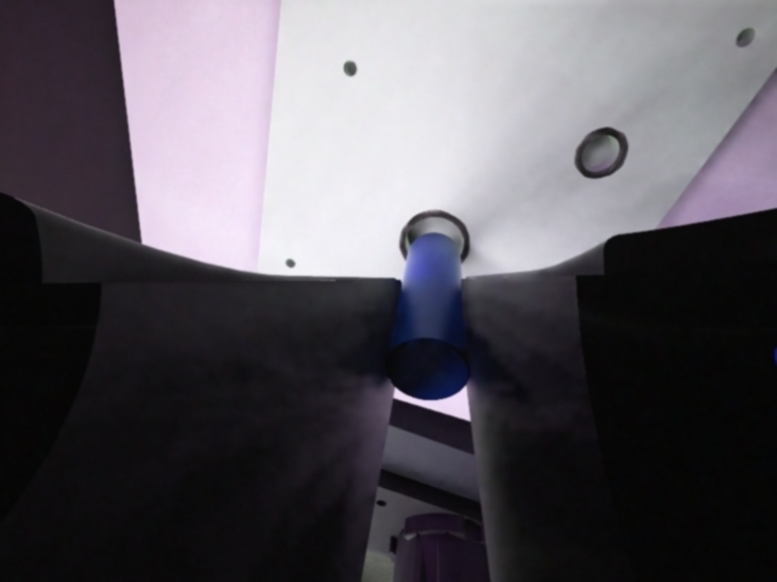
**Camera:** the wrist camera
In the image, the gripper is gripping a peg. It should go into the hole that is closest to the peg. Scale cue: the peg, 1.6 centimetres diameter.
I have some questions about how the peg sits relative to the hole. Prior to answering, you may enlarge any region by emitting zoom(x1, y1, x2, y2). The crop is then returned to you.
zoom(280, 170, 550, 440)
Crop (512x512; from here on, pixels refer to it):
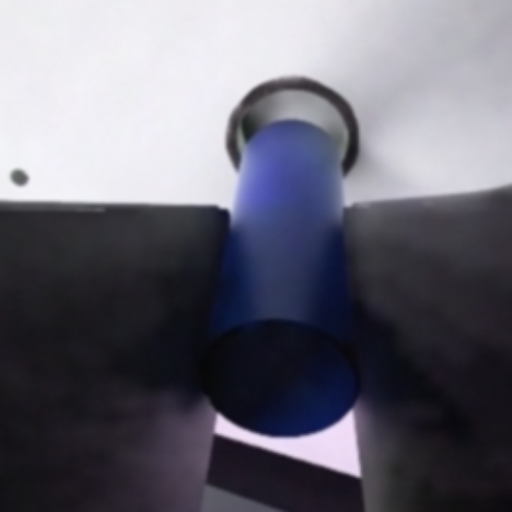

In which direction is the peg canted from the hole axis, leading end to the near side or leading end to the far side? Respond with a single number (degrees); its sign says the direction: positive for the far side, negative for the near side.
0

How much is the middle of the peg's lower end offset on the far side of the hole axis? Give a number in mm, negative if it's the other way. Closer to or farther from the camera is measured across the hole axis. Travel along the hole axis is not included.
2.1

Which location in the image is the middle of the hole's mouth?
[291, 142]

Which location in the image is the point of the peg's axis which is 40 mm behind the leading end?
[282, 321]

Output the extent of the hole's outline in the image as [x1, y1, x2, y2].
[236, 89, 347, 190]

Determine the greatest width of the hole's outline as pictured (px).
111 px

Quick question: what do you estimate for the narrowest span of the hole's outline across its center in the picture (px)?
101 px

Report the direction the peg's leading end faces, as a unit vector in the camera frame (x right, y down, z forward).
[0.13, -0.52, 0.84]

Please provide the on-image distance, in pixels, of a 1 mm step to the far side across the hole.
5.6

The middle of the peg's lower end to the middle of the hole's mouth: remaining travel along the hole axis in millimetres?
3.7 mm

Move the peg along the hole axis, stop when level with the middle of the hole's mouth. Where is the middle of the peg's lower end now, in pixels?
[291, 154]
